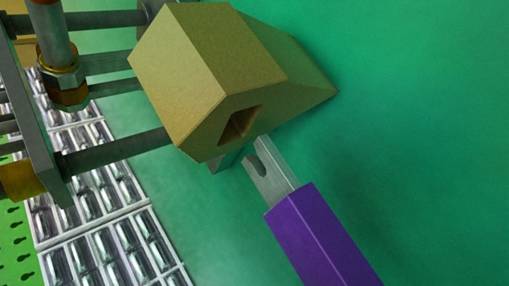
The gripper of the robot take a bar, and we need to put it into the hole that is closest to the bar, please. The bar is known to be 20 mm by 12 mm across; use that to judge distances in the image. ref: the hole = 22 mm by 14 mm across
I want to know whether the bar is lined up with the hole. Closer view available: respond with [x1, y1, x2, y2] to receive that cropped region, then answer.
[160, 10, 430, 280]
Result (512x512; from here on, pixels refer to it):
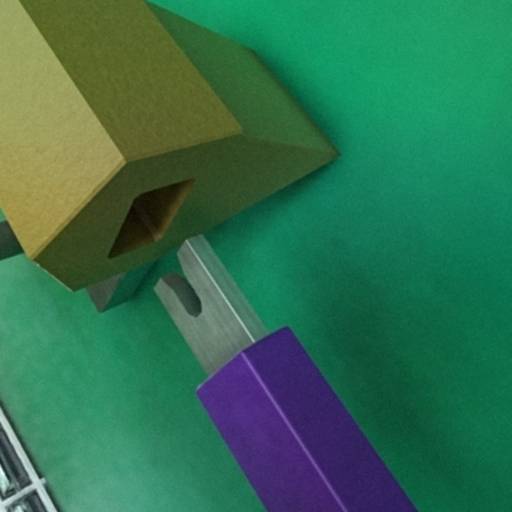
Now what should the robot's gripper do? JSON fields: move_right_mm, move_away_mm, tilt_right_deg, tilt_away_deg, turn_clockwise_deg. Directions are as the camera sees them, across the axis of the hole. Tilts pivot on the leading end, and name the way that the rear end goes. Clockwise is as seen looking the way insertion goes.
{"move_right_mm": 0.2, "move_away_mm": 0.2, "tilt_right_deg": 0, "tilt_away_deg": 1, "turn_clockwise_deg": -1}
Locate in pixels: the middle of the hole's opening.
[149, 220]
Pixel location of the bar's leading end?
[176, 262]
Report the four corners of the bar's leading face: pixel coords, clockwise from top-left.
[185, 239], [202, 232], [168, 282], [152, 288]
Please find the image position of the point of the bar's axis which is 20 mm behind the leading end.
[235, 353]
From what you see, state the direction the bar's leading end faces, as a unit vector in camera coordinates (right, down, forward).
[-0.52, -0.79, 0.31]
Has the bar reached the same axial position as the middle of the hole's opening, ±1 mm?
no
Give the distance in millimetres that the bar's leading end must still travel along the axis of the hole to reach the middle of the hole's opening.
10 mm
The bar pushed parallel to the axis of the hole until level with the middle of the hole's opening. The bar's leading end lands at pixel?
[148, 220]
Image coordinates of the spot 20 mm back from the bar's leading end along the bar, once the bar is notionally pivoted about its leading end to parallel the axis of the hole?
[235, 353]
